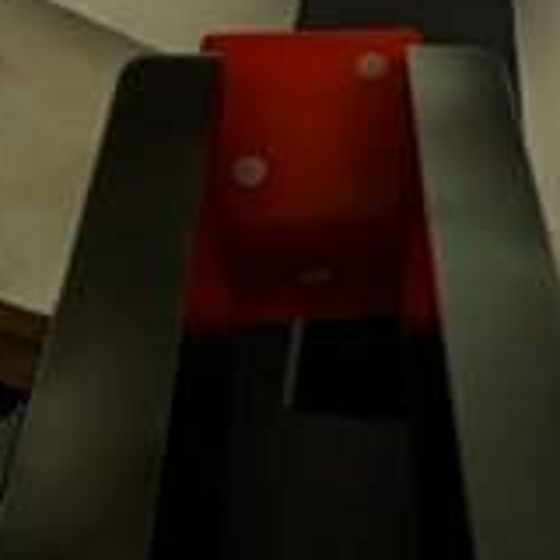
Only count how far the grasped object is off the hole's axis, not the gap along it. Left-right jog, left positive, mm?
-6.2 mm
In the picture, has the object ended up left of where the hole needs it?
Yes
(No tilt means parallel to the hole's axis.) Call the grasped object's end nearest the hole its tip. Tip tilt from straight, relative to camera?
14° away from the camera.
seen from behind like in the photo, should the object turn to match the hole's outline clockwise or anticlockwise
clockwise
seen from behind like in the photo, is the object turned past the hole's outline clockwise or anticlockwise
anticlockwise
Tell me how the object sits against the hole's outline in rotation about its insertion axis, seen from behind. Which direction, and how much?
Counterclockwise, 7 degrees
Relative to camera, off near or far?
Near
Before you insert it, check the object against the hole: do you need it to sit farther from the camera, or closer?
Farther
